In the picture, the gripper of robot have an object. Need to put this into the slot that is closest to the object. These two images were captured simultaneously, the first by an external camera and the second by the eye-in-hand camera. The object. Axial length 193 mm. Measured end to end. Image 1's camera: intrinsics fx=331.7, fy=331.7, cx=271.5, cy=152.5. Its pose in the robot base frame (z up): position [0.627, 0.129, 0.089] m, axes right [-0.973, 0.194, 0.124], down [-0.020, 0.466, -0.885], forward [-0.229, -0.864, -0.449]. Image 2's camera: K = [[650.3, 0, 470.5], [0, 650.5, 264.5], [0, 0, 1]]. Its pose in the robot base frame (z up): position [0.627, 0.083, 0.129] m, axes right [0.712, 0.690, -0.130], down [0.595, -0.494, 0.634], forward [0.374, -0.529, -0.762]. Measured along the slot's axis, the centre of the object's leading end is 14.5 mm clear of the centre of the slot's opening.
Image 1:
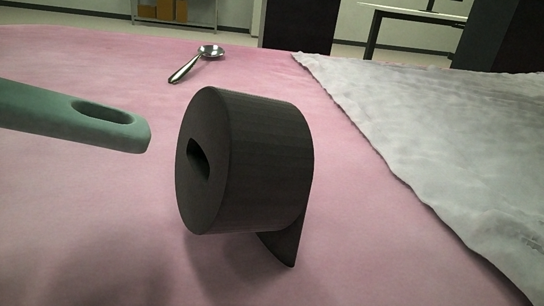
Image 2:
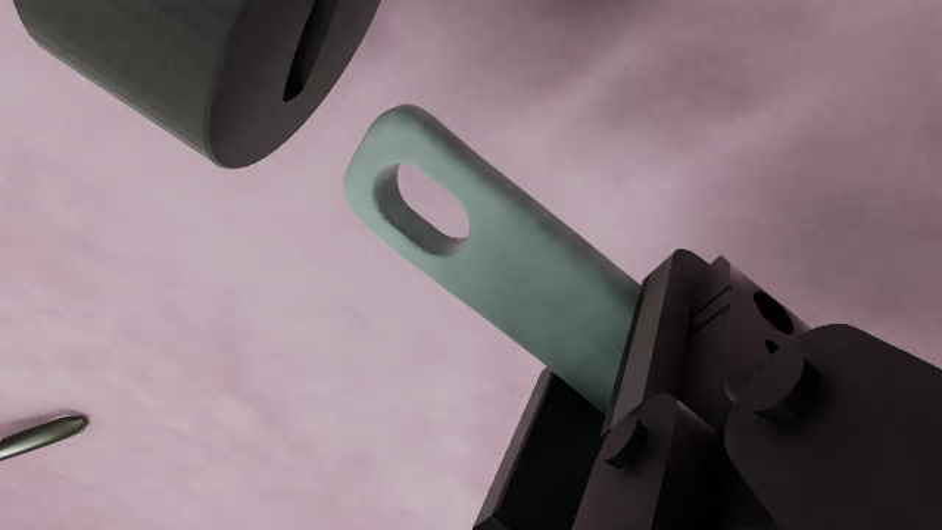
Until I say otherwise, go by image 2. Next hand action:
Tilt the object's tail end 4° toward the top of the picture and 8° away from the viewer, pivoting on its leading end. Move the object 9.8 mm toward the top of the picture and 3.0 mm toward the viewer. Then guide it straight in.
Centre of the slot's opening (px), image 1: x=197, y=159
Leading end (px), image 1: x=147, y=134
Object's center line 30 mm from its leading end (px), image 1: x=36, y=108
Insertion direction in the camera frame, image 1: [0.83, 0.08, 0.55]
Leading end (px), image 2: x=362, y=147
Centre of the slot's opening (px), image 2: x=313, y=37
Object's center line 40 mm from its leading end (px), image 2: x=561, y=305
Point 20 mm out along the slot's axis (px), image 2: x=423, y=112
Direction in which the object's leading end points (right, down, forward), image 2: [-0.78, -0.62, 0.08]
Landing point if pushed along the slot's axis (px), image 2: x=285, y=95
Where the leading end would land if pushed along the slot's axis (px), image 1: x=190, y=139
